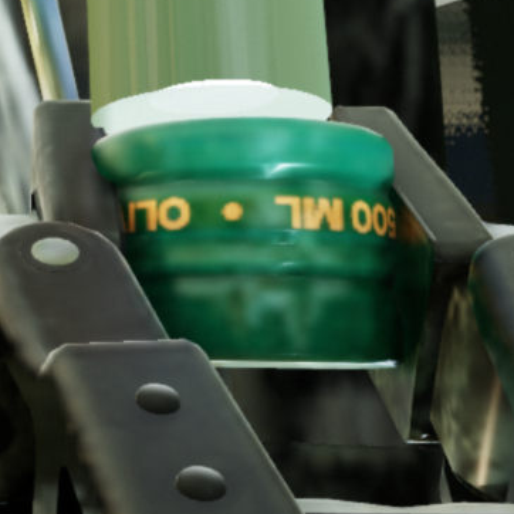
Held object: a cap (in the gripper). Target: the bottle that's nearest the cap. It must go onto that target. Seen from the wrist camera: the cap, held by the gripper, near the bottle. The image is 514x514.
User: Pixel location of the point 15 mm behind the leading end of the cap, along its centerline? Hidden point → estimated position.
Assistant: (242, 284)

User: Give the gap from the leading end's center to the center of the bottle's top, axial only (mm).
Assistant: 2.8

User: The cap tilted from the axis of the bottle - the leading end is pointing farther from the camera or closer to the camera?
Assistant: Closer

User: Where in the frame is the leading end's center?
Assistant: (237, 141)

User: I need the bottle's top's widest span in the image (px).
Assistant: 241

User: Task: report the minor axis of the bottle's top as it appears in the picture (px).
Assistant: 59

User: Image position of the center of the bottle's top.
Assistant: (209, 117)

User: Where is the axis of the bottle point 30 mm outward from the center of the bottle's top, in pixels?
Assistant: (226, 405)

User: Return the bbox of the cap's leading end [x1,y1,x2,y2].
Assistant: [90, 114, 391, 163]

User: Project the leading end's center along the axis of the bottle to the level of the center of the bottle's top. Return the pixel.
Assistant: (236, 115)

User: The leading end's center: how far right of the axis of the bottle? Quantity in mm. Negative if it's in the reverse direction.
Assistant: 2.7

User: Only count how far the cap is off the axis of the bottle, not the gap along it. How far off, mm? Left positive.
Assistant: -2.7 mm

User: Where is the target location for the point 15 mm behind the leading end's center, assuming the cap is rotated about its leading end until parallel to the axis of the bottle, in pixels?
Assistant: (246, 283)

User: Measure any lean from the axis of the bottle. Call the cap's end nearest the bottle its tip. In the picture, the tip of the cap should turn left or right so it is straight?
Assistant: left
